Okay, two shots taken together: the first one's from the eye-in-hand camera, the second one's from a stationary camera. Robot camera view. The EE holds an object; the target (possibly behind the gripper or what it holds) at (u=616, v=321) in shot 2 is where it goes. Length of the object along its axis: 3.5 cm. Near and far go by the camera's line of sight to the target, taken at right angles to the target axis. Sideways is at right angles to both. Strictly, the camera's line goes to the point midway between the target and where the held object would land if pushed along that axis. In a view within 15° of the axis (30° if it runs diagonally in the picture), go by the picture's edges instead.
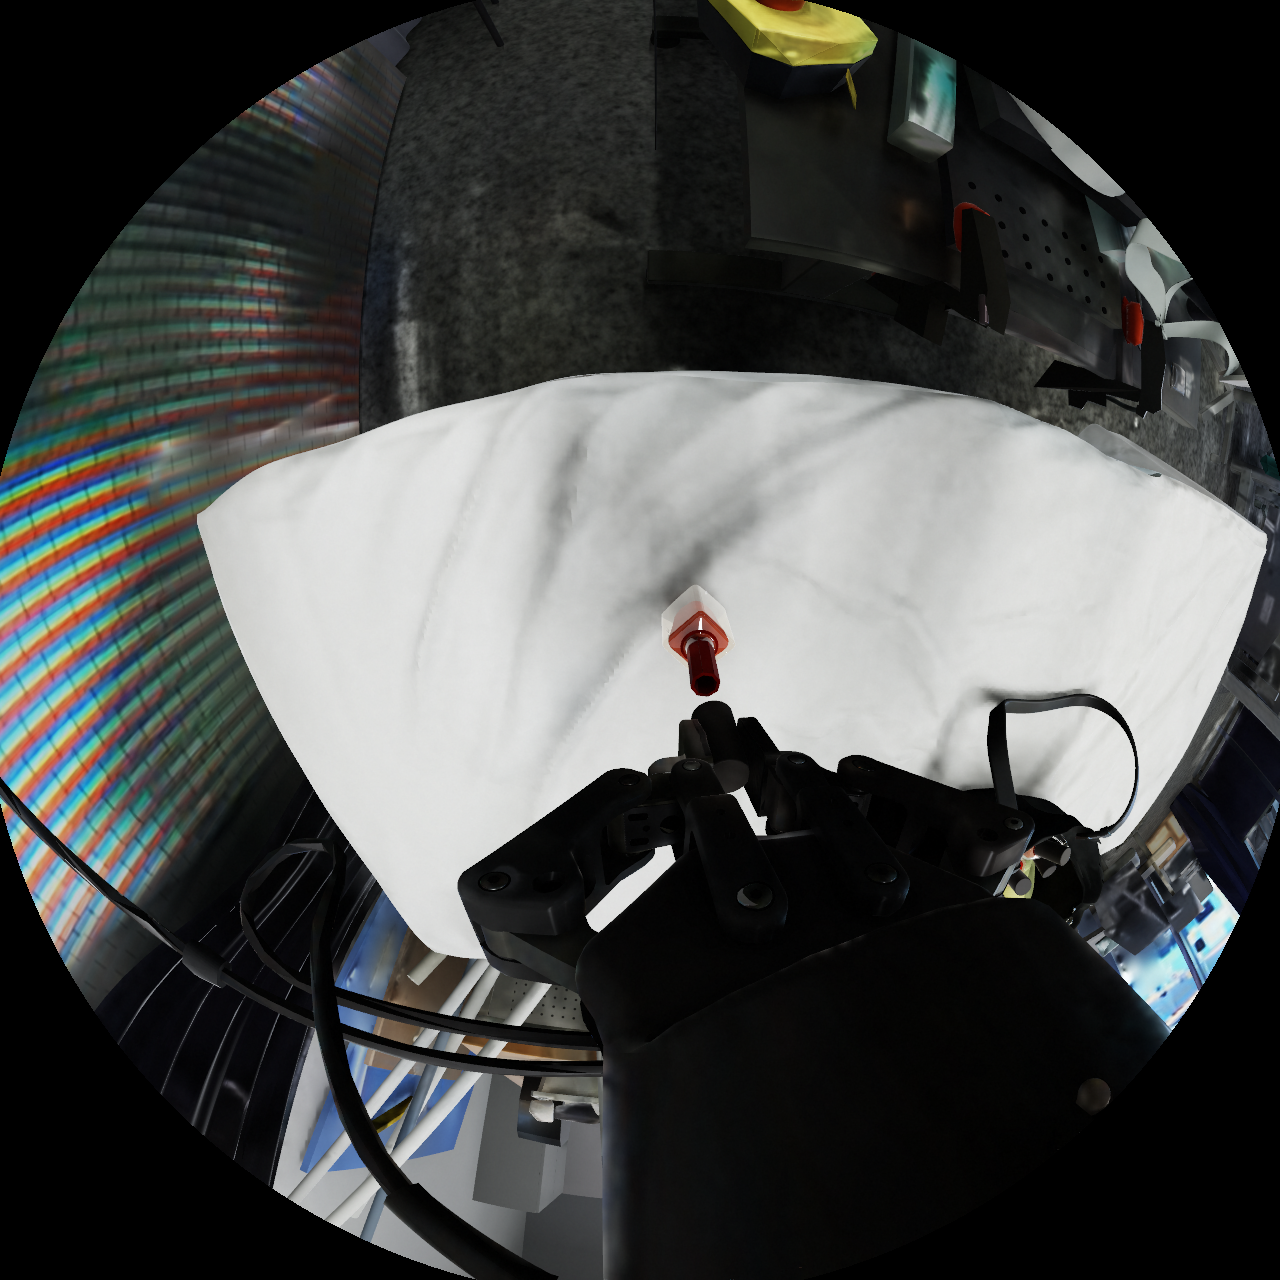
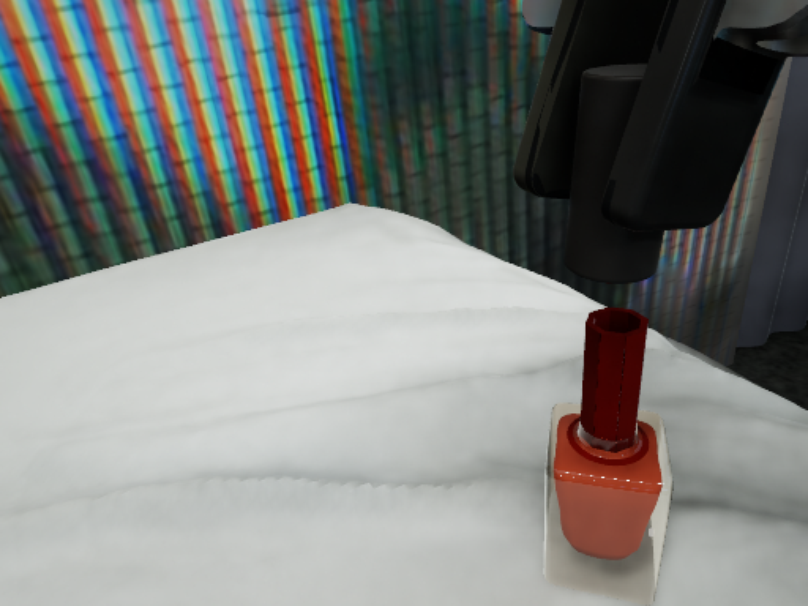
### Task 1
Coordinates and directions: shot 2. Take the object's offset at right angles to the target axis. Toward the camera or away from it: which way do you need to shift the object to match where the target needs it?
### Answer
Away
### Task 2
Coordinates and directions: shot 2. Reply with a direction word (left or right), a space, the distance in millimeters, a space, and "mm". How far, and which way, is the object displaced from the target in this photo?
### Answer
left 2 mm
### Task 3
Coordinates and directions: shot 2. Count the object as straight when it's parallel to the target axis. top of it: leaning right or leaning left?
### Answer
right
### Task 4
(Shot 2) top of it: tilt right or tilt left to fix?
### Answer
left
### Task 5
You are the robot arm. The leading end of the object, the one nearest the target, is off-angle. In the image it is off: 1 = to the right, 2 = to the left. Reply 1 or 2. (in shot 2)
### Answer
2
